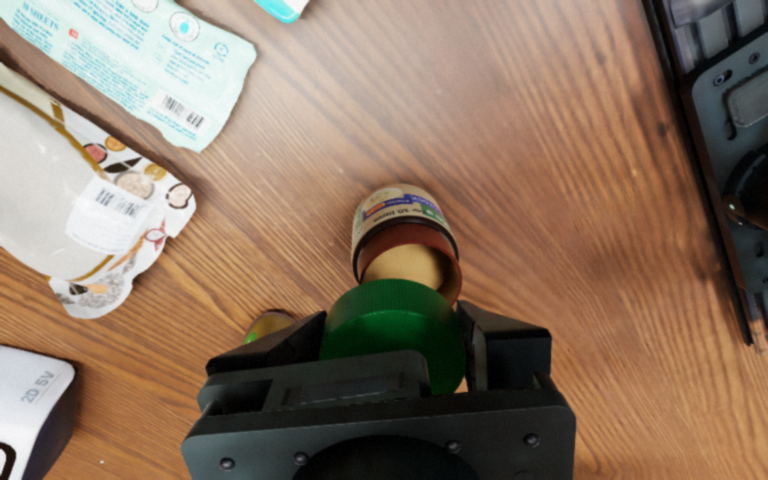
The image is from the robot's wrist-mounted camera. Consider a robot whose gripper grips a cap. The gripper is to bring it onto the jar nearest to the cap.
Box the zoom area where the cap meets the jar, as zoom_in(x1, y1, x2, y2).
zoom_in(250, 190, 520, 460)
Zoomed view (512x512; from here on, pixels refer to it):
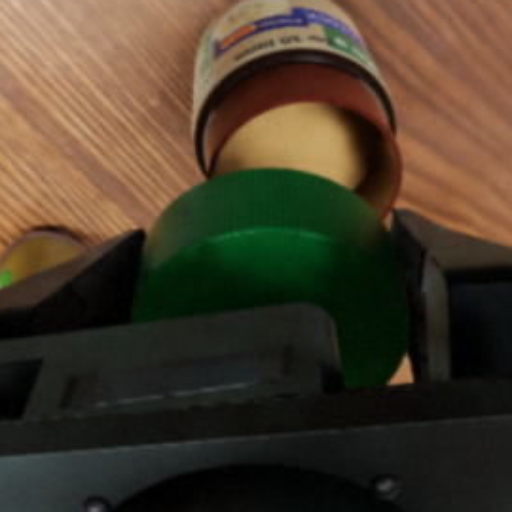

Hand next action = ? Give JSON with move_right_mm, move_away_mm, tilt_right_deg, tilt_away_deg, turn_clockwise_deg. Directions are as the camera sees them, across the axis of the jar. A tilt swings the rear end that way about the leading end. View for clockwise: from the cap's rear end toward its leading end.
{"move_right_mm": 14.4, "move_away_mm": -4.7, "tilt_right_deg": 4, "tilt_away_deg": 1, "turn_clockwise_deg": 0}

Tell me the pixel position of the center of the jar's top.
(305, 182)

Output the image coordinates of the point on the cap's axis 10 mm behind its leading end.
(268, 300)

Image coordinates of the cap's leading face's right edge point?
(395, 258)

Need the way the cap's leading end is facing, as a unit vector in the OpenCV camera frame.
[0.00, -0.48, 0.88]

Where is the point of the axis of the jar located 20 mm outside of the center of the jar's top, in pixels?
(314, 225)

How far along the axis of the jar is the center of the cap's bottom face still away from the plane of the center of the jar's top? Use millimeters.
30.3 mm

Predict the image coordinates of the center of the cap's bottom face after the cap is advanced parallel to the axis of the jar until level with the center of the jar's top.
(259, 203)

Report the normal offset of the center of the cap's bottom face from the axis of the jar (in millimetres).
15.2
